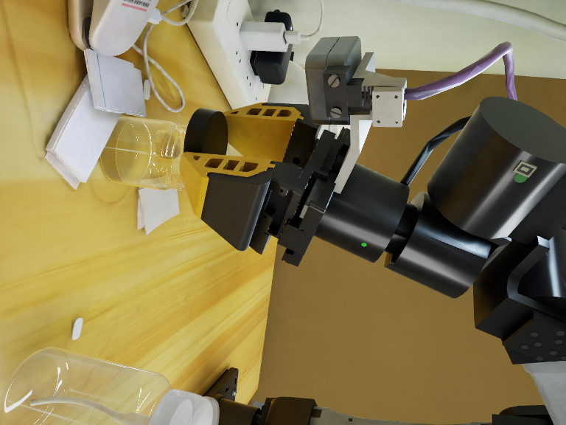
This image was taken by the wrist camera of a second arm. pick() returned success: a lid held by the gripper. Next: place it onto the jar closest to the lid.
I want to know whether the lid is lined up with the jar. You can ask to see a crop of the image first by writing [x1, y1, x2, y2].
[120, 90, 270, 240]
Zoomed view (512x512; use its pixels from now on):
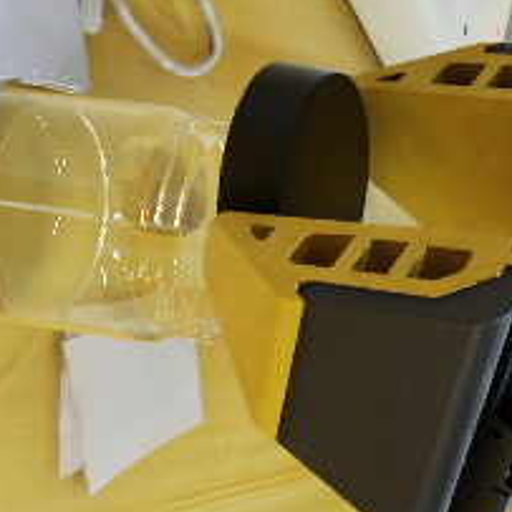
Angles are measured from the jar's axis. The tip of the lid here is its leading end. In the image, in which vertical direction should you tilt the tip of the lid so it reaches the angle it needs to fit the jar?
Down
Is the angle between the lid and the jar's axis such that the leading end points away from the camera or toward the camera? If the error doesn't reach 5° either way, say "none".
none
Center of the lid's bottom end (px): (264, 183)
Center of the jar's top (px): (226, 234)
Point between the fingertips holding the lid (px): (271, 164)
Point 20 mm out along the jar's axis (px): (316, 247)
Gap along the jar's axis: 7.6 mm
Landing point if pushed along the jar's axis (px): (230, 178)
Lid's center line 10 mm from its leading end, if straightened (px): (310, 189)
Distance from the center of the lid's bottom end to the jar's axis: 11.5 mm
